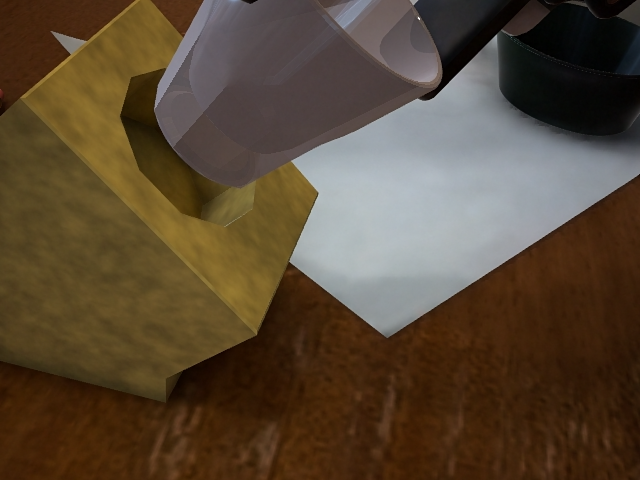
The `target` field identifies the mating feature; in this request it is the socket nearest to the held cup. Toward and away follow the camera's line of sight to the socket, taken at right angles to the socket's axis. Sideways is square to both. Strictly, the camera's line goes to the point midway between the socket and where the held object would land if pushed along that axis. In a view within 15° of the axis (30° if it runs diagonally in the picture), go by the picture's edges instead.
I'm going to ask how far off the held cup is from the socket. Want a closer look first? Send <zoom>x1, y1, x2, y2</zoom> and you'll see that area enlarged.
<zoom>60, 0, 400, 340</zoom>
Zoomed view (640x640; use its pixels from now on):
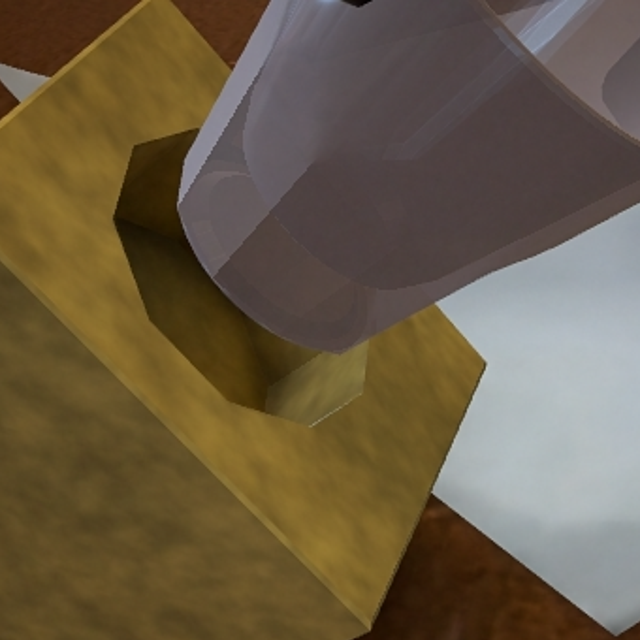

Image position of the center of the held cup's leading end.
[277, 254]

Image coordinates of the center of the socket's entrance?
[252, 274]

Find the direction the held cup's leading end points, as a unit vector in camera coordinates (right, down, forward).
[-0.68, 0.53, 0.50]

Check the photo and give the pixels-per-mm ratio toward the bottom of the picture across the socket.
7.1

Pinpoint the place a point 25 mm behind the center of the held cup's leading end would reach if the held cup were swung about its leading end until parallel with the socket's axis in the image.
[402, 165]

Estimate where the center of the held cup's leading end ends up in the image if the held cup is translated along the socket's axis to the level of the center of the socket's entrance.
[251, 272]

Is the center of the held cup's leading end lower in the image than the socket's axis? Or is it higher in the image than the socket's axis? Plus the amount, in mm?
0.3 mm higher

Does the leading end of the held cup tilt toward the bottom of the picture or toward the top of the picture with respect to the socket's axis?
Down

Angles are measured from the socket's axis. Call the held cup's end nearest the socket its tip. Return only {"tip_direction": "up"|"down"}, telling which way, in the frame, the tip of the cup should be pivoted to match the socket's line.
{"tip_direction": "up"}
